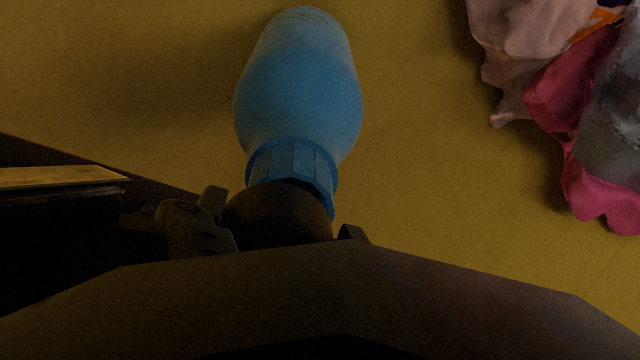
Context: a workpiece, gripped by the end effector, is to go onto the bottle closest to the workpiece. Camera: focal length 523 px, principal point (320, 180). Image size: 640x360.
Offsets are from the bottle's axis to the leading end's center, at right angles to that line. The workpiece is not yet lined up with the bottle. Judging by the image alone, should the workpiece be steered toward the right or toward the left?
Toward the right
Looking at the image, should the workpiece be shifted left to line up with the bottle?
No
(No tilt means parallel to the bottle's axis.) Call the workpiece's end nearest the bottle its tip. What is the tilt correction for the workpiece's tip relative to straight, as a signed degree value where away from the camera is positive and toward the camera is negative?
-6°
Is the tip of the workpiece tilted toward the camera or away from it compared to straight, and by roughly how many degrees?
Away from the camera, 6°
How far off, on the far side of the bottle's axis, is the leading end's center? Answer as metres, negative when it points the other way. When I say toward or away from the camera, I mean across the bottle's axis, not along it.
-0.0002
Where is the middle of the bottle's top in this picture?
(288, 212)
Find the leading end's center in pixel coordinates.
(274, 235)
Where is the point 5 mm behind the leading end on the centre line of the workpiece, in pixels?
(273, 243)
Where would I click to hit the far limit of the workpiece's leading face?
(270, 285)
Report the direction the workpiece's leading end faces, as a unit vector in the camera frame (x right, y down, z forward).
[-0.03, -0.36, 0.93]
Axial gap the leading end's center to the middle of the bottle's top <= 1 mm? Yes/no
no
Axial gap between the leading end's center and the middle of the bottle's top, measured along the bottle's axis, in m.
0.0154 m
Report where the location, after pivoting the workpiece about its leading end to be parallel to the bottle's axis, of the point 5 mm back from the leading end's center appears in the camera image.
(273, 244)
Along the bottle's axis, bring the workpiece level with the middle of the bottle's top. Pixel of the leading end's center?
(277, 211)
